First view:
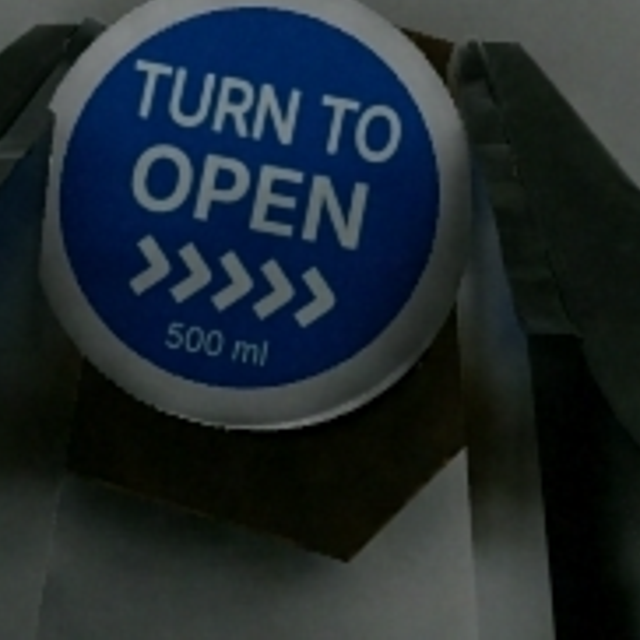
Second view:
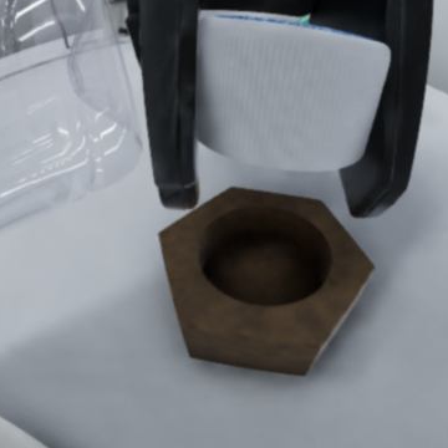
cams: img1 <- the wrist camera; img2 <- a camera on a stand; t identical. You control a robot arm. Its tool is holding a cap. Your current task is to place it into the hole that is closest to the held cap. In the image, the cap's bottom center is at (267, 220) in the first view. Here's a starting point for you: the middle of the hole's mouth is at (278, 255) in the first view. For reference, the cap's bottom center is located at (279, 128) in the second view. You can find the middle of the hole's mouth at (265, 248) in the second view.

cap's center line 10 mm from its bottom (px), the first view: (257, 206)
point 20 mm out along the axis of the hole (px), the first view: (270, 229)
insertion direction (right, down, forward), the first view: [-0.01, 0.26, 0.96]
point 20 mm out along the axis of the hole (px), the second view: (274, 174)
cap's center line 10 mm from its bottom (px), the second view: (288, 73)
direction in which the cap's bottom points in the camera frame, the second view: [-0.13, 0.71, 0.70]
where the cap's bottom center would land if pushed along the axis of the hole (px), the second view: (264, 247)
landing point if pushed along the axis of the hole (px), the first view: (279, 260)
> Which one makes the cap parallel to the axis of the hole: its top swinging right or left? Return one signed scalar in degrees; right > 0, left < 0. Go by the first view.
1.8
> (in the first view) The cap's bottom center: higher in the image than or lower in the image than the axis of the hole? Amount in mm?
0 mm
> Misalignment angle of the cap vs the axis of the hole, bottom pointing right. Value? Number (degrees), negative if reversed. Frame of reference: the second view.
-1.5
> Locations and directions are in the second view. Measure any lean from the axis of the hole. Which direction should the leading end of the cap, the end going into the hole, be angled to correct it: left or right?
right
